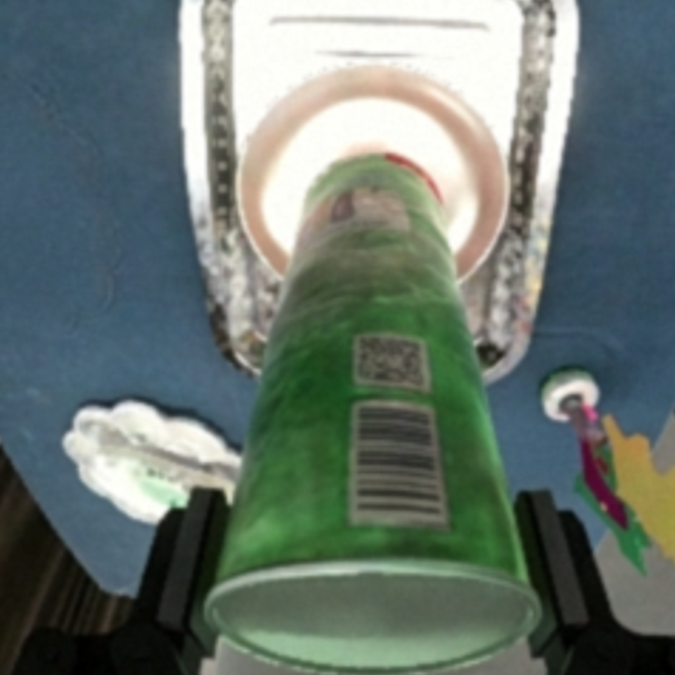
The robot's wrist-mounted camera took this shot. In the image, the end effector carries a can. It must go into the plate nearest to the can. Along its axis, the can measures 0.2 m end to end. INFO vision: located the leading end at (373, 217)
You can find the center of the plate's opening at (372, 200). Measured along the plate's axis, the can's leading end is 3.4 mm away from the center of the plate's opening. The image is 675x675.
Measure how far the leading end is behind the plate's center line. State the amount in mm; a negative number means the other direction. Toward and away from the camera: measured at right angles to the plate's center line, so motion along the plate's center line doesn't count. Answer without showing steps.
8
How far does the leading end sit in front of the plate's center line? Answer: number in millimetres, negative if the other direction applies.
-8
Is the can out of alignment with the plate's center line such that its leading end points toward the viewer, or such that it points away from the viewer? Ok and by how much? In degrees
0 degrees
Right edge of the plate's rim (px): (504, 202)
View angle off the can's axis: 26 degrees
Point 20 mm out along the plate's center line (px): (372, 218)
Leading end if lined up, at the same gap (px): (372, 203)
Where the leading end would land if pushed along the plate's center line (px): (373, 214)
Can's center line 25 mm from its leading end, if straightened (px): (372, 241)
